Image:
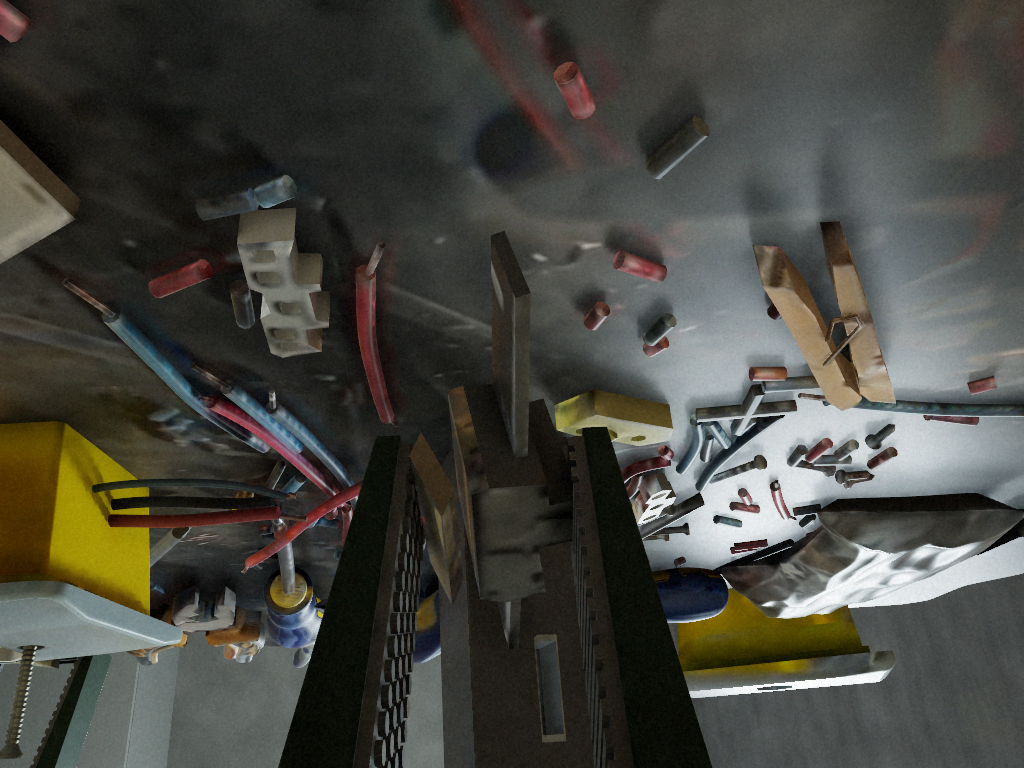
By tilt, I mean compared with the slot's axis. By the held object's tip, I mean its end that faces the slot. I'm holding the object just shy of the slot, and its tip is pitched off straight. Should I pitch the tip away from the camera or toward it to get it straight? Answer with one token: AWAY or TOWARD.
TOWARD
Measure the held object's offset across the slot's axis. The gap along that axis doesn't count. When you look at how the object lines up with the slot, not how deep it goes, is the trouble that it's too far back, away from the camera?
No
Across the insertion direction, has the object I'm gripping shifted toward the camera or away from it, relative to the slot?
It has shifted toward the camera.
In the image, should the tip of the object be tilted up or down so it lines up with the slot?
up
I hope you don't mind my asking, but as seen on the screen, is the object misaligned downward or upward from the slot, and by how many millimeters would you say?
Upward, 20 mm
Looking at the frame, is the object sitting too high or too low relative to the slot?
Too high
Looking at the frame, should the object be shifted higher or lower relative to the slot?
Lower
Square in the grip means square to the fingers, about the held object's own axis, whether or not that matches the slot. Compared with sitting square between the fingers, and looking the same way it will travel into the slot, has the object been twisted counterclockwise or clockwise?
counterclockwise
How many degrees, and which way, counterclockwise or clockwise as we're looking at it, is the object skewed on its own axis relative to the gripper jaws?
11 degrees counterclockwise
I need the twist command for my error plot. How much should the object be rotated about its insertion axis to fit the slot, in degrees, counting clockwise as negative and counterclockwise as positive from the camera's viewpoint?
-5°
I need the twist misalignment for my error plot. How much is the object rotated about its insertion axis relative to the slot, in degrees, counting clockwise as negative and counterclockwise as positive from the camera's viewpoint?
5°
